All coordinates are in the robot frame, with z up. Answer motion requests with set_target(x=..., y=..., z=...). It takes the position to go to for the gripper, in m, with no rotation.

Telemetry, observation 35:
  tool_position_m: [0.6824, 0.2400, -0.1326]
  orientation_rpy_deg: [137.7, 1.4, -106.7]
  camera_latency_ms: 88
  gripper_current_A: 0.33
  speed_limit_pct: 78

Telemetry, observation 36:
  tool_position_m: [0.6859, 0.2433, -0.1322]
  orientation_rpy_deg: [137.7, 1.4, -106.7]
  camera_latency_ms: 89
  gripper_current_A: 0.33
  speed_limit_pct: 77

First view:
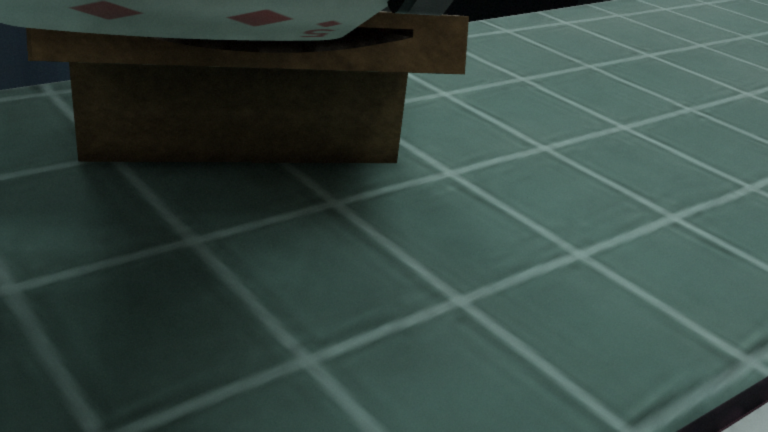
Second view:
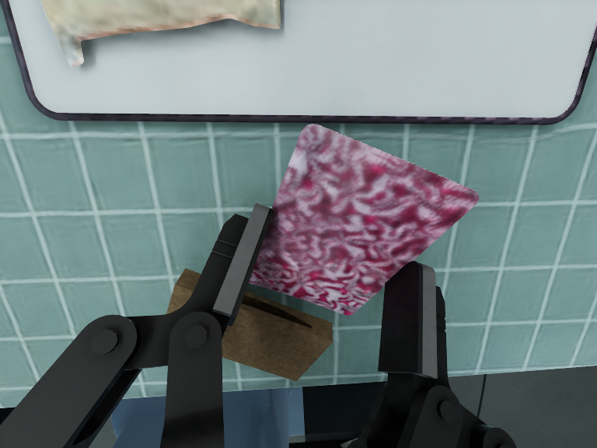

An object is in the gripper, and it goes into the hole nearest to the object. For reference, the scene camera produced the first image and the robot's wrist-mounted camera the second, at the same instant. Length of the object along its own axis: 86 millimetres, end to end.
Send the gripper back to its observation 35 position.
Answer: set_target(x=0.6824, y=0.2400, z=-0.1326)

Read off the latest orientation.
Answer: [137.7, 1.4, -106.7]

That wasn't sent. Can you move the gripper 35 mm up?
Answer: set_target(x=0.6859, y=0.2433, z=-0.0972)
